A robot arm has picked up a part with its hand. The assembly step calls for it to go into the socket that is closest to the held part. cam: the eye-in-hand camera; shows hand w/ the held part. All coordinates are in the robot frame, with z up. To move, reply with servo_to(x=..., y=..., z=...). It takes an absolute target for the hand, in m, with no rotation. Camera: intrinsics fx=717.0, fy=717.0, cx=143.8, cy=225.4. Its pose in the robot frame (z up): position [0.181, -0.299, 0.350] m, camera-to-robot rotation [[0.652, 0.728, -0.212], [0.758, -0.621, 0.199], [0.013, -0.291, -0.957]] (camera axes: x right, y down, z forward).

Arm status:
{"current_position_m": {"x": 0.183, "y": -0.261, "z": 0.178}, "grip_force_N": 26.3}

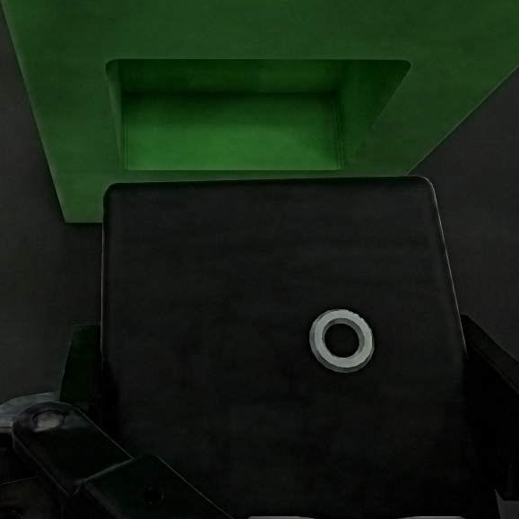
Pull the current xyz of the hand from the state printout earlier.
{"x": 0.183, "y": -0.261, "z": 0.178}

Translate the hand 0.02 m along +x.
servo_to(x=0.203, y=-0.261, z=0.178)
